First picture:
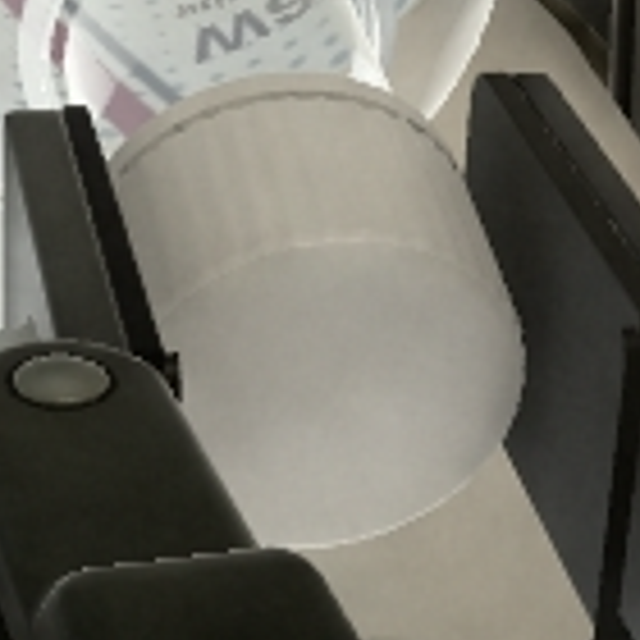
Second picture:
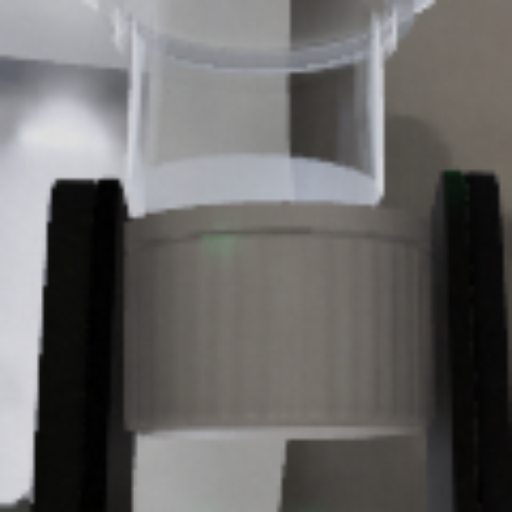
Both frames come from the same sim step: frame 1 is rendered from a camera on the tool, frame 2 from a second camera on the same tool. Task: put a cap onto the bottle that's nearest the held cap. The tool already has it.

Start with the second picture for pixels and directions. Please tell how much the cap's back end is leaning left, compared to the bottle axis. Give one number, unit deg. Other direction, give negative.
-1
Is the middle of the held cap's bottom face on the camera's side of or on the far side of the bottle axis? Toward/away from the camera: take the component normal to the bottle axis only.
far side
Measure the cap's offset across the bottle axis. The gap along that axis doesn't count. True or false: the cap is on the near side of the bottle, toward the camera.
False
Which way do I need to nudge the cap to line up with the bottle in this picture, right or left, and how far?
Left, 2 mm
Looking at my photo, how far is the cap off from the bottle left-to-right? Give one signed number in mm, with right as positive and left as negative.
+2 mm
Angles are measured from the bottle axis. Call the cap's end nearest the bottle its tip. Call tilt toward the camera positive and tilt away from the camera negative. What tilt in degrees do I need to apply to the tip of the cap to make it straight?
-5°
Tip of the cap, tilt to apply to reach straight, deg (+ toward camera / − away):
-5°
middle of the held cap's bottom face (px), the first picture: (270, 234)
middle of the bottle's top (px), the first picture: (243, 160)
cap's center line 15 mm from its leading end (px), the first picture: (313, 374)
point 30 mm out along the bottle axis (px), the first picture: (327, 417)
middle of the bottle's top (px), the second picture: (253, 195)
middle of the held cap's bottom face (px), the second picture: (275, 231)
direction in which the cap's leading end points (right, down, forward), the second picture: [-0.01, -0.93, 0.37]
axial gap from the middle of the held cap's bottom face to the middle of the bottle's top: 2 mm
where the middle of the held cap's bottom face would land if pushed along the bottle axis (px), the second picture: (275, 212)
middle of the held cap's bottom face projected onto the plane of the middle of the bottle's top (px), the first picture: (266, 221)
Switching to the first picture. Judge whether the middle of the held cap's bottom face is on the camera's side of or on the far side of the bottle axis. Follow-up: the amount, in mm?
far side, 5 mm
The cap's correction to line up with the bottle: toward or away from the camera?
Toward
